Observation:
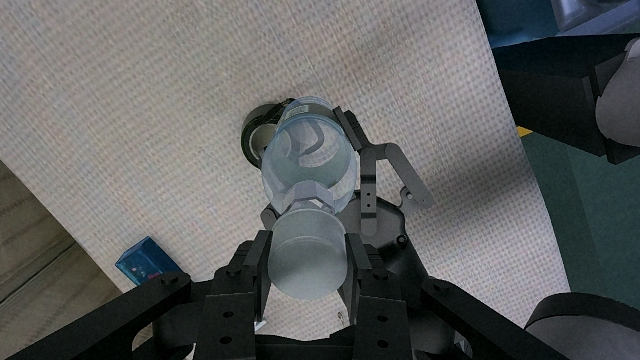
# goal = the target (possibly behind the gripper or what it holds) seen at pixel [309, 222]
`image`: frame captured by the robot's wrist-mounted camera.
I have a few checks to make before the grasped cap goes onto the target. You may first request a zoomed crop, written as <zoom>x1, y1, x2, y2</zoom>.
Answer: <zoom>230, 160, 370, 300</zoom>
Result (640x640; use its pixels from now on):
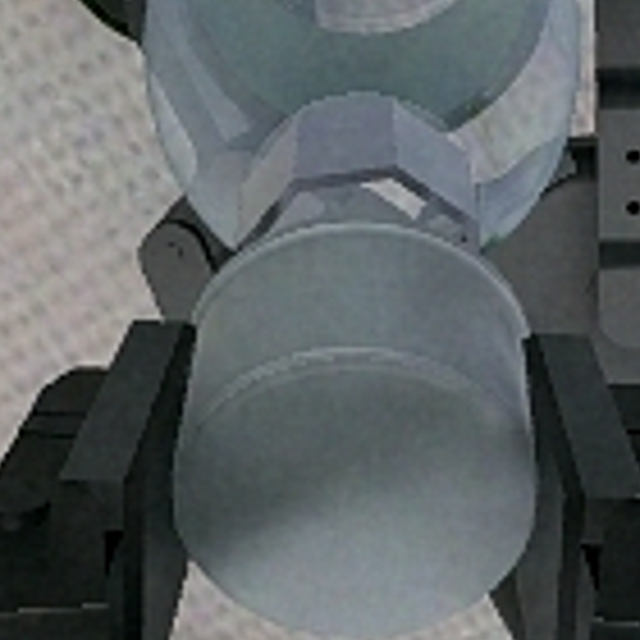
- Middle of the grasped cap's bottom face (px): (359, 359)
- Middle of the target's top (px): (362, 285)
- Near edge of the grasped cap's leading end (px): (361, 210)
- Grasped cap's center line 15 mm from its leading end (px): (356, 458)
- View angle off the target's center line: 28.5°
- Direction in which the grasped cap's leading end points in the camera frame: [-0.01, -0.44, 0.90]
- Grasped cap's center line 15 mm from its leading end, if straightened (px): (358, 447)
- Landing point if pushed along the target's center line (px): (360, 323)
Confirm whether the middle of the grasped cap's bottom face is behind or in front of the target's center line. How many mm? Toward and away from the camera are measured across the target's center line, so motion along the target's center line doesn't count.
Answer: Behind, 4.5 mm
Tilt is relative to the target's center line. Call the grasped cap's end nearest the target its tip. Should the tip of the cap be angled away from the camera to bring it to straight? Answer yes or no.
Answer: yes
